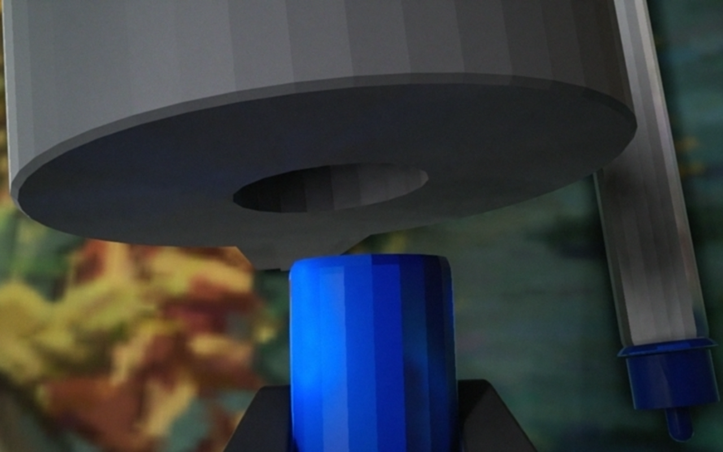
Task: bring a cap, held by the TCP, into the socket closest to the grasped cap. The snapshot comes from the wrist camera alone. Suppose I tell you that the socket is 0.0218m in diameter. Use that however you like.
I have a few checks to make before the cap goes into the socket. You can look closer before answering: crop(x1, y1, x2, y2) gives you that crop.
crop(170, 22, 600, 452)
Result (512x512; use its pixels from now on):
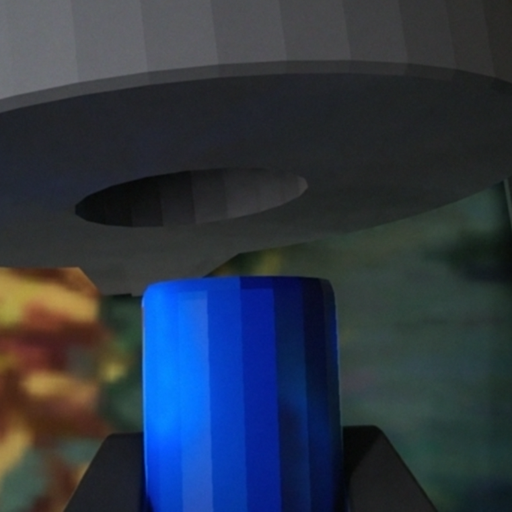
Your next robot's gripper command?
Swing the cap's tail end 5 degrees right and 3 degrees toward the camera, pivoting on its leading end. Move the cap 3.4 mm left and 2.0 mm away from the camera. Then slide it straight in.
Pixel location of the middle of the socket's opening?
(191, 200)
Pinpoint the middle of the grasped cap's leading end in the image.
(238, 284)
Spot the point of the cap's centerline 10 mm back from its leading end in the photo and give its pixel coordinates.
(242, 396)
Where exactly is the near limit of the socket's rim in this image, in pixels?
(186, 170)
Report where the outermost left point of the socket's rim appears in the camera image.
(75, 214)
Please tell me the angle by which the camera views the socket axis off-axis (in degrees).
77 degrees
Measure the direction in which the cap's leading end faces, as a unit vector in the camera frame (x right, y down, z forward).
[-0.03, -0.99, 0.13]
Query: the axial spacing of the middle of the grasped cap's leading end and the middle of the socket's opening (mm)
8.7 mm
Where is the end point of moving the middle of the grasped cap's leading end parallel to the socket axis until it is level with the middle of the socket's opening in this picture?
(227, 191)
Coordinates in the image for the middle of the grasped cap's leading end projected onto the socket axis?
(202, 292)
